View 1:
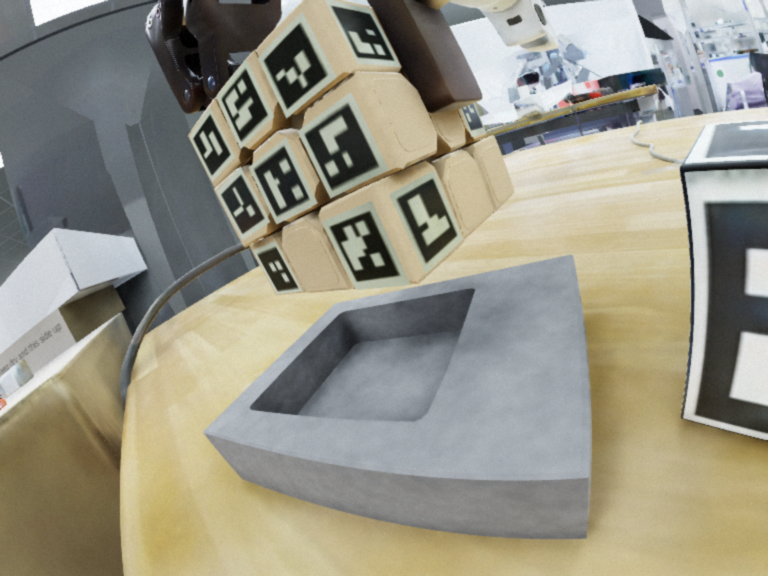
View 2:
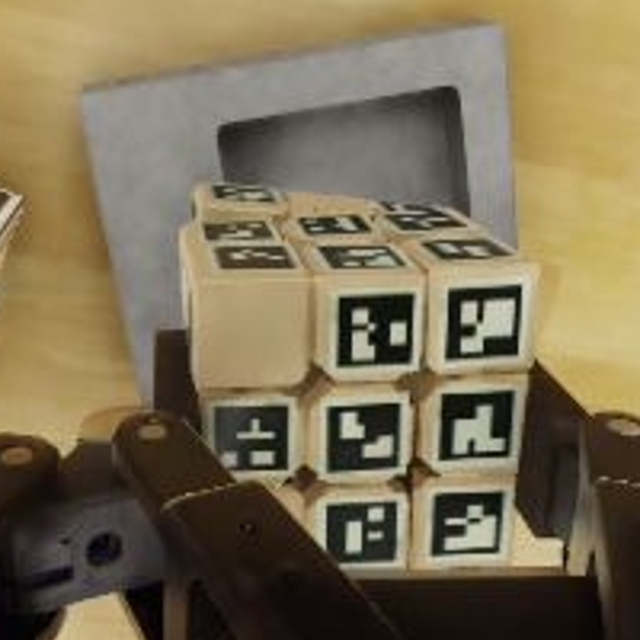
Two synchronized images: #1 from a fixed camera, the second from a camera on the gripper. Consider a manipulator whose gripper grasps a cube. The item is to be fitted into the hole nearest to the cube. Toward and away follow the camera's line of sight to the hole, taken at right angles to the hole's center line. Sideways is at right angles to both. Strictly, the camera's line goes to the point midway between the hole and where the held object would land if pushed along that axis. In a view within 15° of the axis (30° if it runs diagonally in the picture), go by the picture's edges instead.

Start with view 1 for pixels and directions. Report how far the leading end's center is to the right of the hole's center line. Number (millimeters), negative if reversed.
20.4
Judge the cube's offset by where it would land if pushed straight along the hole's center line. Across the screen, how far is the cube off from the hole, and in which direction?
20.4 mm to the right
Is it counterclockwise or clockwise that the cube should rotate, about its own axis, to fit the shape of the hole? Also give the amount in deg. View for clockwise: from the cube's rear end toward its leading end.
counterclockwise, 15°
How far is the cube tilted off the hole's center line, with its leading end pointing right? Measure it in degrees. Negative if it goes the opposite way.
1
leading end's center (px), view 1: [397, 243]
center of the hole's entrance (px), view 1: [367, 347]
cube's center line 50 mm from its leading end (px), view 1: [325, 81]
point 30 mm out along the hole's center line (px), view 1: [324, 259]
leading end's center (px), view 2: [306, 312]
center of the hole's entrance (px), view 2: [351, 221]
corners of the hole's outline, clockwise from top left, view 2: [214, 125], [462, 83], [478, 310], [251, 348]
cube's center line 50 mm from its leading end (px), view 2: [349, 418]
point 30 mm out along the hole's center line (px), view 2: [378, 259]
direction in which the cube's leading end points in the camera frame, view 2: [-0.04, -0.29, 0.96]
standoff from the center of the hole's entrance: 25.7 mm
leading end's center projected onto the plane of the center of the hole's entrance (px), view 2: [292, 274]
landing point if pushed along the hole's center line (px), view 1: [428, 321]
